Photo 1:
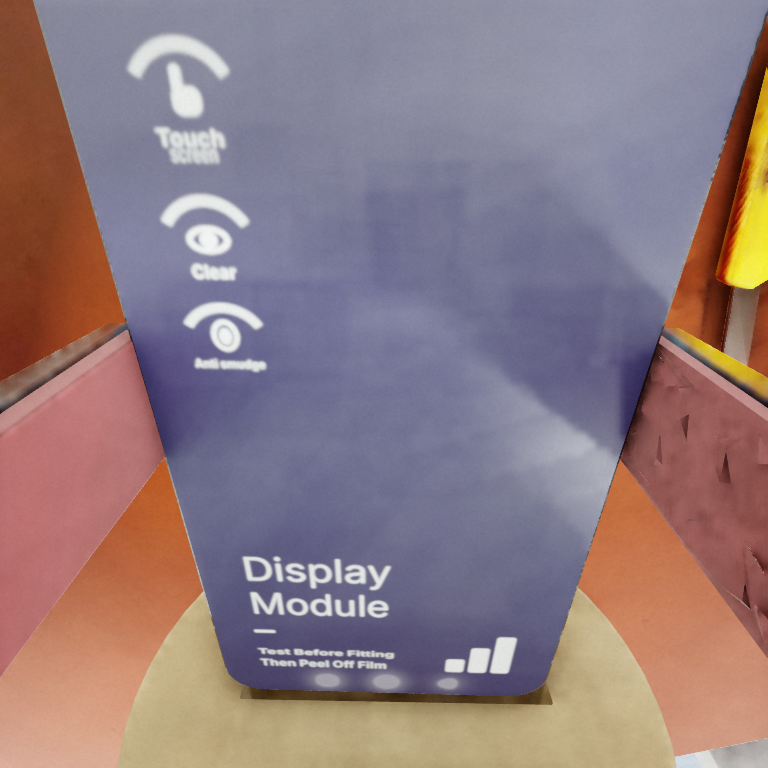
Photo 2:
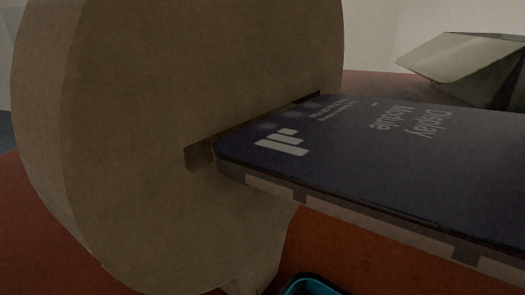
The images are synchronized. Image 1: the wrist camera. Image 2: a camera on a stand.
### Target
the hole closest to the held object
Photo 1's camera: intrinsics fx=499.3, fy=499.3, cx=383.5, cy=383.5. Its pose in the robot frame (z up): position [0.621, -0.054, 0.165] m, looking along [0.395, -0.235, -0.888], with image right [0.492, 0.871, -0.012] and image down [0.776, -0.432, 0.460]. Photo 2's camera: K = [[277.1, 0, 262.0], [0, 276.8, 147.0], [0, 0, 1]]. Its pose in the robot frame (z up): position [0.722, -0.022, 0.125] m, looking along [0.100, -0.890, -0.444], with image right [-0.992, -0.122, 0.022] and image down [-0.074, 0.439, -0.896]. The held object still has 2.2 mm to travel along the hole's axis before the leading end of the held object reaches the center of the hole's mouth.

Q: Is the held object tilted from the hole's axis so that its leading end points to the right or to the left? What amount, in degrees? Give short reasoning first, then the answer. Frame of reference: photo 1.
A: Leading end at [385, 678]
50 mm back along its center line: [388, 539]
If it were straight, that would be at [387, 524]
The difference has a component of 1.6 px to the right
At about 5.1 px/mm, that's 1.6 / 5.1 = 0.3 mm
Its rear end leans asin(0.3 / 50) = 0° that way
Answer: 0°
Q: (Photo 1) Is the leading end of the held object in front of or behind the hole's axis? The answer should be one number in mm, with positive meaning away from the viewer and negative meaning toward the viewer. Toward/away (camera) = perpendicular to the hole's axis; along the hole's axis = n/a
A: 0.0
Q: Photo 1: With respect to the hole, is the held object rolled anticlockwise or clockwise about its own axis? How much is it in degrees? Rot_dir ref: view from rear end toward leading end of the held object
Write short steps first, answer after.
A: Across its leading end, its midline runs from [250, 674] to [521, 682]
Matched to the hole, that would run from [249, 675] to [521, 681]
So it's rolled about 0°
Answer: 0°
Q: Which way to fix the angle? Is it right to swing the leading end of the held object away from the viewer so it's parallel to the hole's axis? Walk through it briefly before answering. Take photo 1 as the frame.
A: If it were straight, the held object would be seen about 32° from end-on
It's seen about 28° from end-on
Its rear end leans 32 - 28 = 4° toward the viewer, so its leading end points away from the viewer
Answer: no
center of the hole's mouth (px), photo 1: [395, 684]
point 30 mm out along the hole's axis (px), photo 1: [398, 601]
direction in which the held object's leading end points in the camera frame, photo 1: [-0.01, 0.85, 0.53]
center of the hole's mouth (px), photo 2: [270, 121]
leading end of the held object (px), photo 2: [280, 121]
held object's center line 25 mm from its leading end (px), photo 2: [349, 134]
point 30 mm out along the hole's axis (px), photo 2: [354, 145]
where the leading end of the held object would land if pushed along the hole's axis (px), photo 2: [275, 119]
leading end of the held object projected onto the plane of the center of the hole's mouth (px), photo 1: [385, 684]
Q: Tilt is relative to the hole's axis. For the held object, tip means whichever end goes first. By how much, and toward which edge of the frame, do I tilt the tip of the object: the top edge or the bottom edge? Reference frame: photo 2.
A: 4° toward the top edge
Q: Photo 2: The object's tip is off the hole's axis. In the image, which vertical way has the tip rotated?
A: Down
